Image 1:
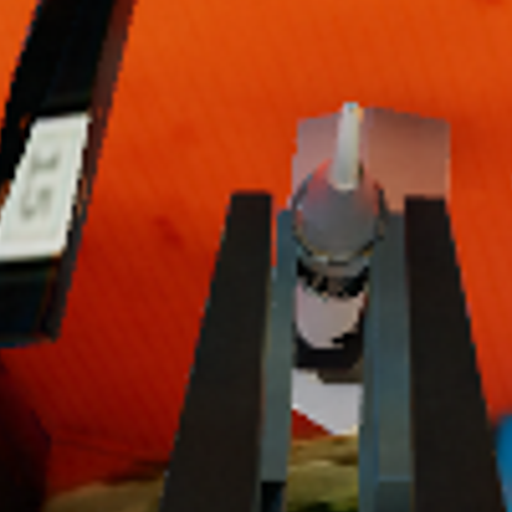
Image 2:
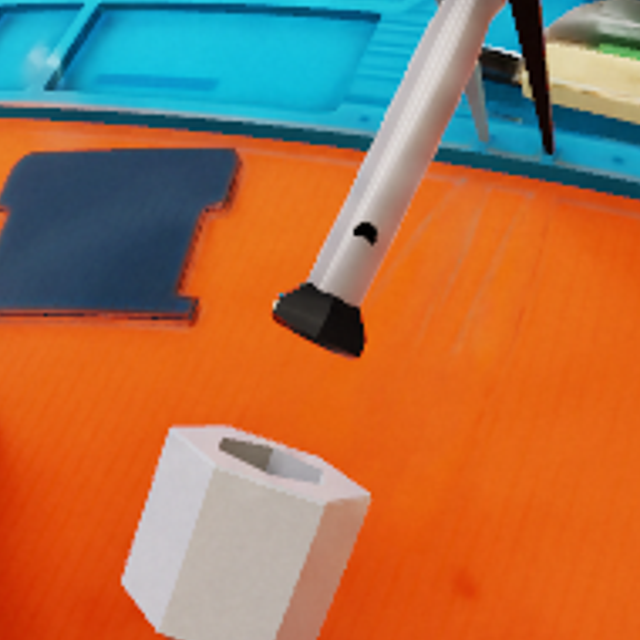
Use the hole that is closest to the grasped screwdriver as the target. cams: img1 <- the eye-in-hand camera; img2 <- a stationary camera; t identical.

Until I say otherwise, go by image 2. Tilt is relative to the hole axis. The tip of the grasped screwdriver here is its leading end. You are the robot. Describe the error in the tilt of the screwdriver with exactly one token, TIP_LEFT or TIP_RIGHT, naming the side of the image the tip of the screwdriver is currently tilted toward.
TIP_LEFT
